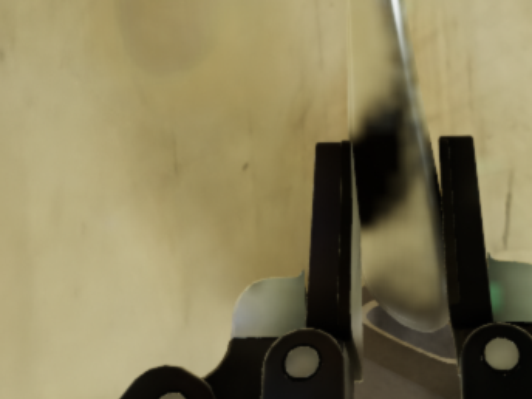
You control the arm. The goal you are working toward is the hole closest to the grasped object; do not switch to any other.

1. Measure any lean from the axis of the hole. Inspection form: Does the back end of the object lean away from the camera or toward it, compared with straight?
The back end leans 14° toward the camera.
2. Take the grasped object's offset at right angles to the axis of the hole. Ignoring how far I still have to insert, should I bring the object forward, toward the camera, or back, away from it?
I should bring it back.
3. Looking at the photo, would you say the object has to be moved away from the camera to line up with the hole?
Yes
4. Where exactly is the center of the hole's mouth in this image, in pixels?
(419, 329)
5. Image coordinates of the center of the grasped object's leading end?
(408, 318)
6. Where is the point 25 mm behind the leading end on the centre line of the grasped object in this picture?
(397, 227)
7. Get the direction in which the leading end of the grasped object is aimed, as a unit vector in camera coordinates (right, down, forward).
[0.09, 0.85, 0.52]
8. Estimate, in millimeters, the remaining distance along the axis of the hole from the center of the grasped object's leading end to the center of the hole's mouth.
4.3 mm
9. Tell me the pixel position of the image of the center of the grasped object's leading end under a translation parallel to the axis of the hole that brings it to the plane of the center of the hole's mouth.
(409, 336)
